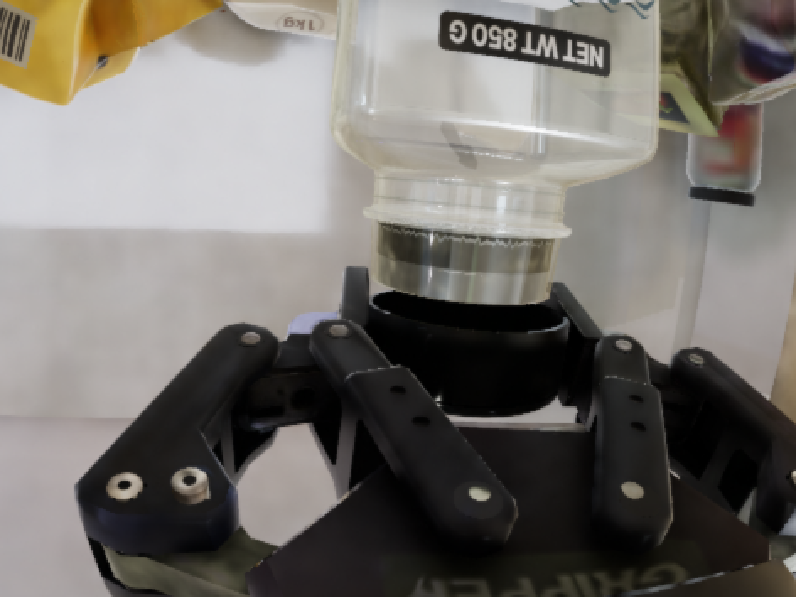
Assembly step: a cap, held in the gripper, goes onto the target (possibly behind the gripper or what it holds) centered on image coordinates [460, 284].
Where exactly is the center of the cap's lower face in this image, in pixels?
(468, 307)
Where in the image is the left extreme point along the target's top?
(371, 274)
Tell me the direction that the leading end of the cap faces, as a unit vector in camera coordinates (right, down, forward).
[0.07, -0.99, -0.12]
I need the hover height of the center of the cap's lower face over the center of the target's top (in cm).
0.52 cm
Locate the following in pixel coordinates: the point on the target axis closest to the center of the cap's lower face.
(458, 303)
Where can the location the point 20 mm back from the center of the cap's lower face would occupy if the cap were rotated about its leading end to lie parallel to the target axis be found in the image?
(459, 378)
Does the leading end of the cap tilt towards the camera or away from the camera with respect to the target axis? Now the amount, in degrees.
Away, 0.9°
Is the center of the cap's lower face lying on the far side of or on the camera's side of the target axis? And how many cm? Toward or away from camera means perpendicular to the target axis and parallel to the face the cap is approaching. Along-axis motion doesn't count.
Can't tell exactly from this view: somewhere between 0.60 cm to the camera's side and 0.60 cm to the far side. I'd look again from closer, or from another side.
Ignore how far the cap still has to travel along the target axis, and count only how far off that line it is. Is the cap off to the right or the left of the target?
It's off to the right.
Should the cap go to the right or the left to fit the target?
It should go to the left.
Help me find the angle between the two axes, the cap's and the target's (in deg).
1.0°
